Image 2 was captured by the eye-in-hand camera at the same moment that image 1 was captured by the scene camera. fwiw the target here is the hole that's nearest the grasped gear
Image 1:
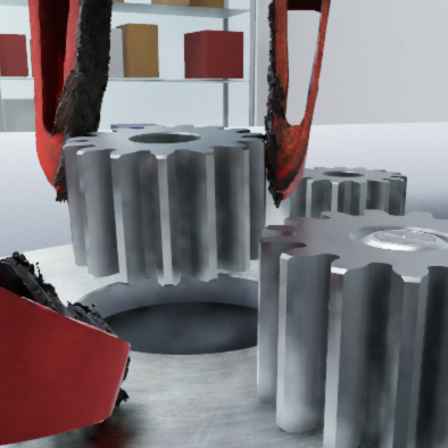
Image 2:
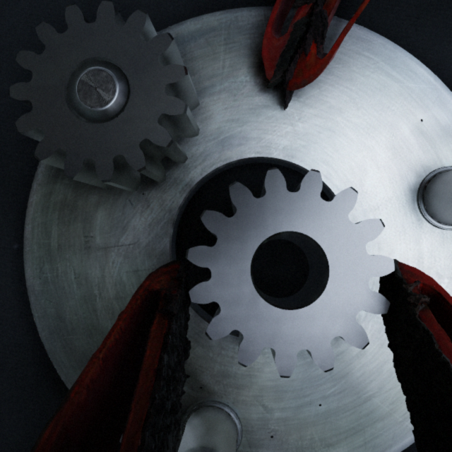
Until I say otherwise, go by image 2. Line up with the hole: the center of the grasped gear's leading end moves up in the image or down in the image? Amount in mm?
4.7 mm up
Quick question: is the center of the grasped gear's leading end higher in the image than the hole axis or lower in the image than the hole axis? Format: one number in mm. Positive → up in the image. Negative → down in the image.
-4.7
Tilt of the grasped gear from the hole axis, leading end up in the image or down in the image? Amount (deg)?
4.2° down
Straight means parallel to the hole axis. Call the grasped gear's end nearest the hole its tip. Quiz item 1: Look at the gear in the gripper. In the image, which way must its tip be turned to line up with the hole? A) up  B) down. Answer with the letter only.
A
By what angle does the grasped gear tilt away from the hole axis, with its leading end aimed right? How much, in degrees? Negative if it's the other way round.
-0.8
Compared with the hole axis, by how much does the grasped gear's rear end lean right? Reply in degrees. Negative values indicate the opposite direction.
0.8
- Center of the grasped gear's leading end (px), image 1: x=171, y=251
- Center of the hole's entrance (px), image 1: x=190, y=306
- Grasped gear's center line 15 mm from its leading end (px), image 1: x=168, y=185
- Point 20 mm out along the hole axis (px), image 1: x=188, y=216
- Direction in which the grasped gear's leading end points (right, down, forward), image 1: [0.02, 0.95, 0.31]
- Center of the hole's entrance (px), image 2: x=260, y=248
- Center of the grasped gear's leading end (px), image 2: x=279, y=268
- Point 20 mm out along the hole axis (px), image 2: x=262, y=251
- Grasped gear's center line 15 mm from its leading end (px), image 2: x=284, y=269
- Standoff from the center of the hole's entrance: 11.0 mm
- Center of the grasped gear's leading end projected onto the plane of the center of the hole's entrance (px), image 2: x=276, y=264
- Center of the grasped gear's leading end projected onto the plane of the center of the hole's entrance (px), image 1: x=172, y=298
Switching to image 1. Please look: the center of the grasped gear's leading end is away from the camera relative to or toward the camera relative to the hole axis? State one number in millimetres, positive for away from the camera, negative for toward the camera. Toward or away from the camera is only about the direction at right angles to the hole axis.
5.5
